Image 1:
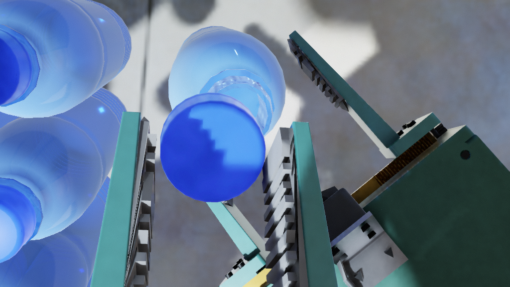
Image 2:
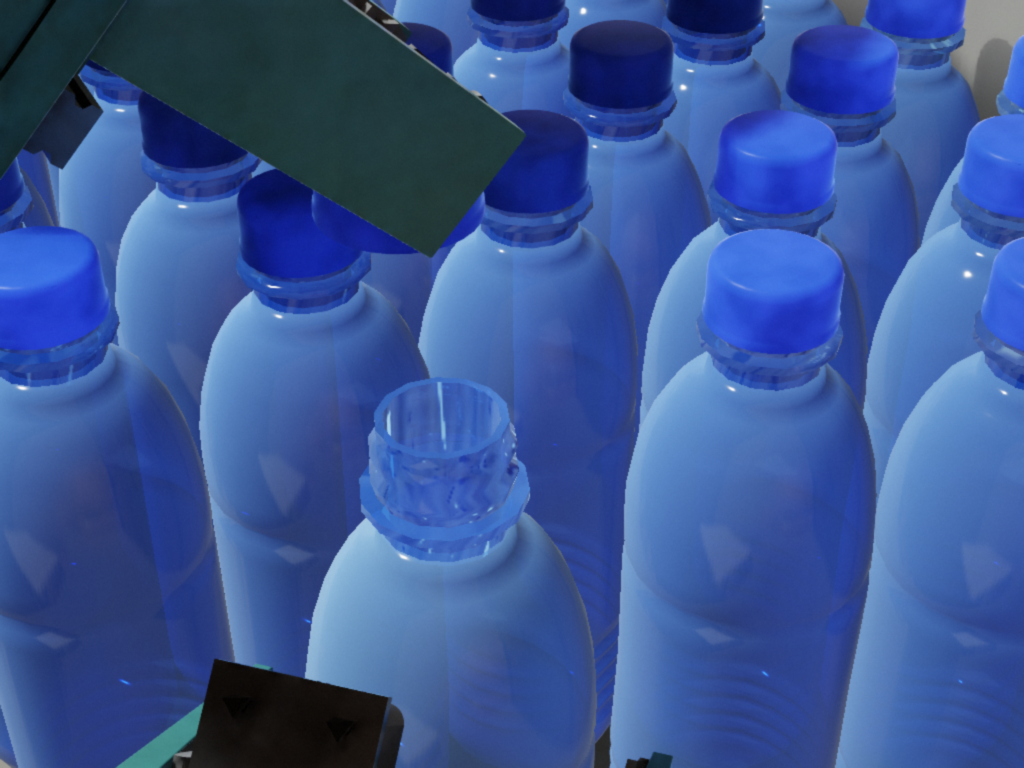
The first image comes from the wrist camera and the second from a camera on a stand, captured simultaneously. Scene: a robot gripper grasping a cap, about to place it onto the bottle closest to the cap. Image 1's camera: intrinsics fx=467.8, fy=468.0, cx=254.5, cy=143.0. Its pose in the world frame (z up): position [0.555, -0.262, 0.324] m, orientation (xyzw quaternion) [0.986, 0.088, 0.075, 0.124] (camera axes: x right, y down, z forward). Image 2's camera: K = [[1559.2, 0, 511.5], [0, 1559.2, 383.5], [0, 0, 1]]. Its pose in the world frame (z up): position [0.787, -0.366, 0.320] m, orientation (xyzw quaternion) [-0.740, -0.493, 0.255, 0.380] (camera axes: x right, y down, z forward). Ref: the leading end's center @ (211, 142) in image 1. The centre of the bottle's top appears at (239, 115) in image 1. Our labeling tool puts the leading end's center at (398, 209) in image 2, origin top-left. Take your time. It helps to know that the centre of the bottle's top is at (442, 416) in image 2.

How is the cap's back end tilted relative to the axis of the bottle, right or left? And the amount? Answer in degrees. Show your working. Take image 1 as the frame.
Leading end at (211, 142)
10 mm back along its center line: (213, 150)
If it were straight, that would be at (212, 151)
The difference has a component of 0.8 px right
At about 3.7 px/mm, that's 0.8 / 3.7 = 0.2 mm
Its back end leans asin(0.2 / 10) = 1° that way, so its leading end points left
Answer: right, 1°
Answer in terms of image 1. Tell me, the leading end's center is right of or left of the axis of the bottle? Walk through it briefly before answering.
Leading end at (211, 142), bottle at (239, 115)
Gap along the axis ≈ 36.4 mm
Pushed straight on, it lands at (207, 116)
Its miss has a component of 32.1 px left
Scale that way ≈ 2.72 px/mm
Offset = 32.1 / 2.72 = 11.8 mm
Answer: left
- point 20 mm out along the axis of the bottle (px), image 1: (245, 128)
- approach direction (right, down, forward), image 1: [-0.13, -0.26, 0.96]
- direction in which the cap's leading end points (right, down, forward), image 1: [-0.15, -0.24, 0.96]
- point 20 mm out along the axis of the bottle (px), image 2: (438, 322)
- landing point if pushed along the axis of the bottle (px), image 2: (407, 384)
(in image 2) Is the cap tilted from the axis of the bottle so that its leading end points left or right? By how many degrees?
left, 1°
